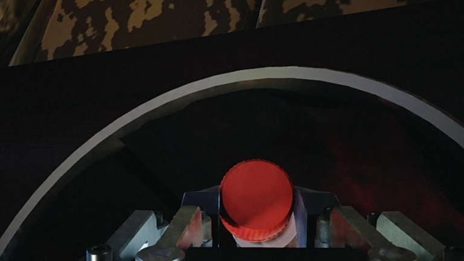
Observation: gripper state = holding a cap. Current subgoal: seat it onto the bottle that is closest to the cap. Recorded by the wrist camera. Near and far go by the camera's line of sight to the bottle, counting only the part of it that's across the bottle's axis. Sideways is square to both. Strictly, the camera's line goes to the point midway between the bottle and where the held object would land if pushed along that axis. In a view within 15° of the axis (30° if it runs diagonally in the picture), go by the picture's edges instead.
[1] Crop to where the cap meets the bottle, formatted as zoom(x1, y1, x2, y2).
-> zoom(200, 131, 330, 261)
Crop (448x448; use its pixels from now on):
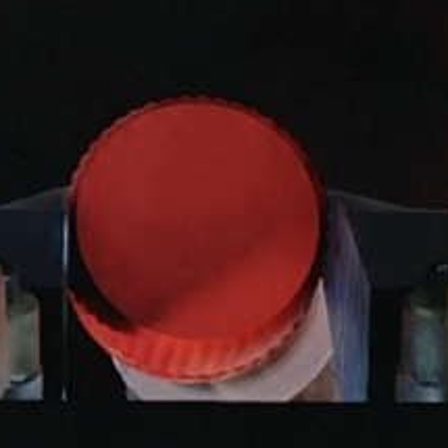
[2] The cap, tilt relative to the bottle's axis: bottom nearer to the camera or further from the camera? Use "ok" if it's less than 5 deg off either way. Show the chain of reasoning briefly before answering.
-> Bottom at (189, 255)
10 mm back along its center line: (193, 235)
If it were straight, that would be at (158, 219)
The difference has a component of 29.9 px nearer to the camera
At about 7.16 px/mm, that's 29.9 / 7.16 = 4.2 mm
Its upper end leans asin(4.2 / 10) = 25° that way, so its bottom points further from the camera
So: further
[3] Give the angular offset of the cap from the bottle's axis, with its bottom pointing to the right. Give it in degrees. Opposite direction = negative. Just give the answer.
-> -11
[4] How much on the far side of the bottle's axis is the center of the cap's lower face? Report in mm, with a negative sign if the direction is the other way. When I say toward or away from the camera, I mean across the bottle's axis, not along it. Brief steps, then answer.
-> Bottom at (189, 255), bottle at (223, 296)
Gap along the axis ≈ 12.3 mm
Pushed straight on, it lands at (224, 297)
Its miss has a component of 1.9 px nearer to the camera
Scale that way ≈ 6.86 px/mm
Offset = 1.9 / 6.86 = 0.3 mm
So: -0.3
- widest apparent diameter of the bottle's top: 260 px
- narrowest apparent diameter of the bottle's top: 221 px
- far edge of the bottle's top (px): (154, 214)
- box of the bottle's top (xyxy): [104, 180, 347, 420]
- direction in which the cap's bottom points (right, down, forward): [-0.02, 0.36, 0.93]
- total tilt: 27 deg
